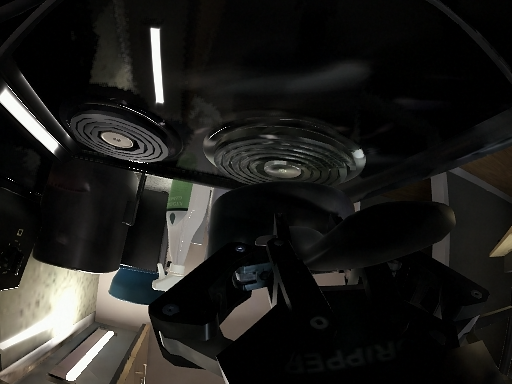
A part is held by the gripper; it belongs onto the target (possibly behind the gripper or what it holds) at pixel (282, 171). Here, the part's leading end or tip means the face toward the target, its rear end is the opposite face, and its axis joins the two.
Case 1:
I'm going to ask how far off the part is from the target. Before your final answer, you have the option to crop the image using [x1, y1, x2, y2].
[150, 40, 440, 330]
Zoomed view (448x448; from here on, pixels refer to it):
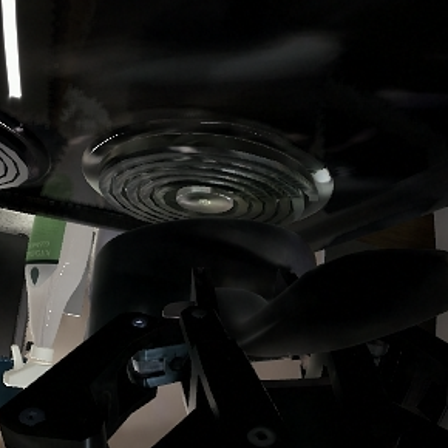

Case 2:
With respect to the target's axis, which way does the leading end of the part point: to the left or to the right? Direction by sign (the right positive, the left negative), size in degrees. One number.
-7

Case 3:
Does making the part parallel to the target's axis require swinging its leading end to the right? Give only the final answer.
Yes

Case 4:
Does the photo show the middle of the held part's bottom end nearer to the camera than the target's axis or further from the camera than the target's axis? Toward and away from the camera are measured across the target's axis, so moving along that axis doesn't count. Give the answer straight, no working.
Further

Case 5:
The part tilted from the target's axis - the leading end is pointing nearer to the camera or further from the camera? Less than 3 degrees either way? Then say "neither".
Further

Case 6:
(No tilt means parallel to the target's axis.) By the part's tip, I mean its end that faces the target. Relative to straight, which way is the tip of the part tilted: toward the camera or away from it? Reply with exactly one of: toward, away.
away

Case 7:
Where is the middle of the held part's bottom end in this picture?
[204, 256]

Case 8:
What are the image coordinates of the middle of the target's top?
[205, 203]

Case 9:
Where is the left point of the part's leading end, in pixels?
[106, 257]

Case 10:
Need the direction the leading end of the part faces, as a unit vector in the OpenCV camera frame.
[0.01, -0.93, 0.37]

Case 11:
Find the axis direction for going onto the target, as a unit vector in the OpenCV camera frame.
[0.13, -0.95, 0.26]

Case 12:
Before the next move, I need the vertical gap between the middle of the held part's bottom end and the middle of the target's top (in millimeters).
43.4 mm

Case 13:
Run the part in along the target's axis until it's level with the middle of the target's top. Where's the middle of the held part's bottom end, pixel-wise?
[209, 208]
